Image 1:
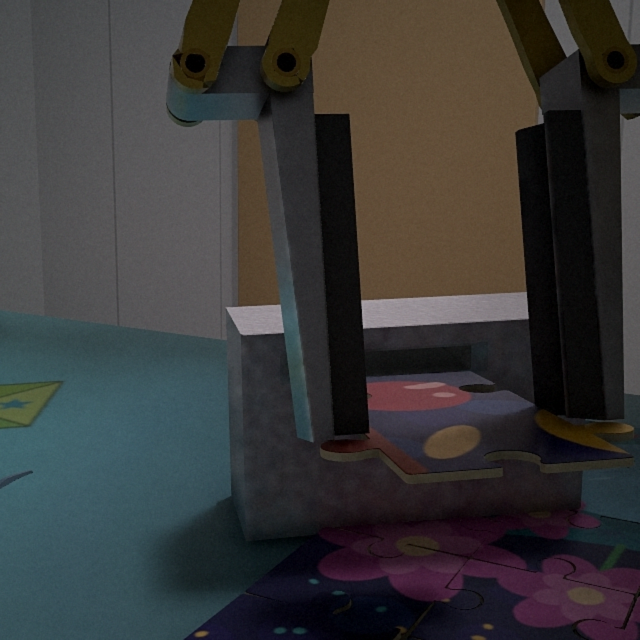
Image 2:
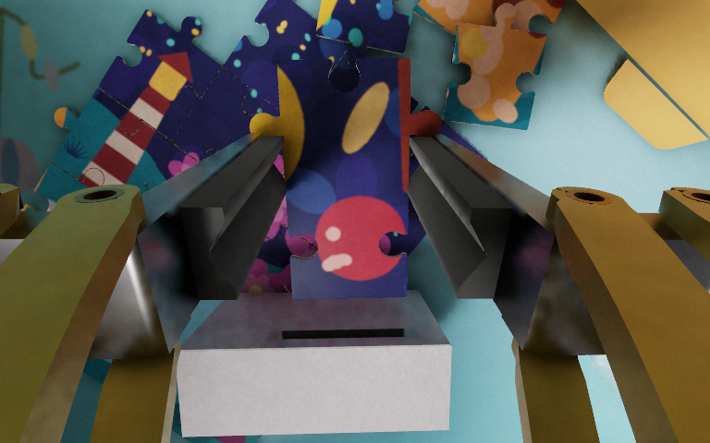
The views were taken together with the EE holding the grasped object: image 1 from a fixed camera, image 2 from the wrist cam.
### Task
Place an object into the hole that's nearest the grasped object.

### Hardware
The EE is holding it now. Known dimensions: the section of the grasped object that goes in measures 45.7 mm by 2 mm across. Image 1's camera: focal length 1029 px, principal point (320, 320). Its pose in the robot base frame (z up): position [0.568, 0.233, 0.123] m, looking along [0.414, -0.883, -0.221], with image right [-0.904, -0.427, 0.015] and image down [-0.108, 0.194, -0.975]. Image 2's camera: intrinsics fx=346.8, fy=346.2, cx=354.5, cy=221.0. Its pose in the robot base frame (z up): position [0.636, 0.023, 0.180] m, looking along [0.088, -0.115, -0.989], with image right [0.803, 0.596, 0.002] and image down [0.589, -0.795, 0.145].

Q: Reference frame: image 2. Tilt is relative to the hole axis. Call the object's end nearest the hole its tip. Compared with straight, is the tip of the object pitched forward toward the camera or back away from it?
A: The tip is pitched back away from the camera.
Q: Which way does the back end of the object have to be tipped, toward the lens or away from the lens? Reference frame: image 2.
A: Away from the lens
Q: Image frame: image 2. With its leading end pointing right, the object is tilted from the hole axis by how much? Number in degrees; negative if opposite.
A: 1
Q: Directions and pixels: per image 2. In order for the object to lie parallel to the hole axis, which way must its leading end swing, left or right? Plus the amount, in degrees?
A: Left, 1 degree
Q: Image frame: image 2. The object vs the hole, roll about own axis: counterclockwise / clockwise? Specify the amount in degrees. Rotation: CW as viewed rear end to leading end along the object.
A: Clockwise, 1 degree
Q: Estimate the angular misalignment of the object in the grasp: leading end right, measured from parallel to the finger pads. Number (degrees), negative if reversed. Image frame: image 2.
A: 2
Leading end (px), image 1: (390, 379)
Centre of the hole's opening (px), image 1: (386, 362)
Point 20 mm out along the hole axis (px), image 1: (406, 382)
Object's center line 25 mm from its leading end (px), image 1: (419, 398)
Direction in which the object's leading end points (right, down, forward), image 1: [-0.21, -0.14, 0.97]
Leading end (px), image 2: (349, 297)
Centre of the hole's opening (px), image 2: (343, 333)
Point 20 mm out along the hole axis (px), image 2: (342, 286)
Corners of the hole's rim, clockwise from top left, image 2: (281, 330), (404, 328), (407, 336), (278, 339)
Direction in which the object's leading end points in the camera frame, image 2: [0.02, 0.97, 0.23]
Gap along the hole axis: 15 mm
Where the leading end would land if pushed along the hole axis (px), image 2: (350, 333)
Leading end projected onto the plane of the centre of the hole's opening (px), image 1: (376, 364)
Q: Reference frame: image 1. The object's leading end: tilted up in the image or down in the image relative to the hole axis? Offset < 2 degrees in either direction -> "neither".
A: Down
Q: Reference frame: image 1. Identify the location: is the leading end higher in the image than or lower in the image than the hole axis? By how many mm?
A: 0 mm
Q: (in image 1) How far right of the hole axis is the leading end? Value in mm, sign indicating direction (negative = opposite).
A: -3
